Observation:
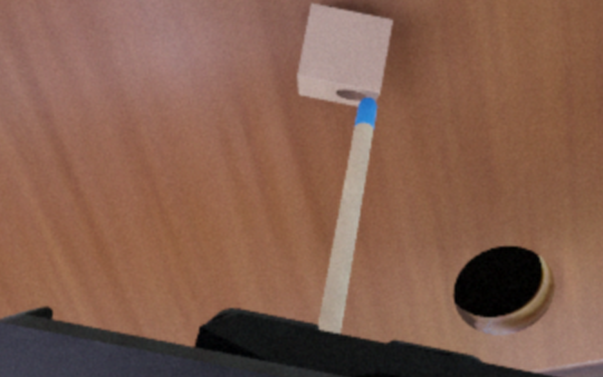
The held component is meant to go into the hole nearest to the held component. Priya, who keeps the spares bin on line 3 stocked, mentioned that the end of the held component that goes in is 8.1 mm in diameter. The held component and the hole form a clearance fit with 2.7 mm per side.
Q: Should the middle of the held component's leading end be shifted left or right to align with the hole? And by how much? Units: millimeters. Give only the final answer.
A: 8 mm left
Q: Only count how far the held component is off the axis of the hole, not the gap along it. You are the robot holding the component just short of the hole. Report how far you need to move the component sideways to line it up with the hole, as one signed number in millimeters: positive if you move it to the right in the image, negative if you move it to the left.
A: -8 mm
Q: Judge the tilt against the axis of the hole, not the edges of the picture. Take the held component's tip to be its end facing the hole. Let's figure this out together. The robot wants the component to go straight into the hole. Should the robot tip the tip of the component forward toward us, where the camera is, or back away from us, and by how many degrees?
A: Forward toward us, 24.3 degrees.
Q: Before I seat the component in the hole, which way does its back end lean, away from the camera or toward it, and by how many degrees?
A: Toward the camera, by 24.3 degrees.
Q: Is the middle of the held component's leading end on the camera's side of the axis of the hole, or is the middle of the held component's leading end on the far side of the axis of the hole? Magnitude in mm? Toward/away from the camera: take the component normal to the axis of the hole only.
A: Hard to tell from this view: probably between 5 mm to the camera's side and 6 mm to the far side. I'd look again from closer, or from another side.
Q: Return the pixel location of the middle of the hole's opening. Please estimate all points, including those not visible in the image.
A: (351, 95)
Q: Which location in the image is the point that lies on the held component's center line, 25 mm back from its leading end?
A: (360, 149)
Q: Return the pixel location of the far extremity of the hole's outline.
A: (350, 100)
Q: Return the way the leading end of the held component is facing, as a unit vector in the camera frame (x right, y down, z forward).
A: [0.15, -0.85, 0.50]
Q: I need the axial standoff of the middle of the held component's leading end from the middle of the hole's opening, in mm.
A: 1
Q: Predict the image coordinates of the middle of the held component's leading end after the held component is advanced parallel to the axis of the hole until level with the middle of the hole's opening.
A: (369, 98)
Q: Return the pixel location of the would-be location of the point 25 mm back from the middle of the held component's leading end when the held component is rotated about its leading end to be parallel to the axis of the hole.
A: (358, 159)
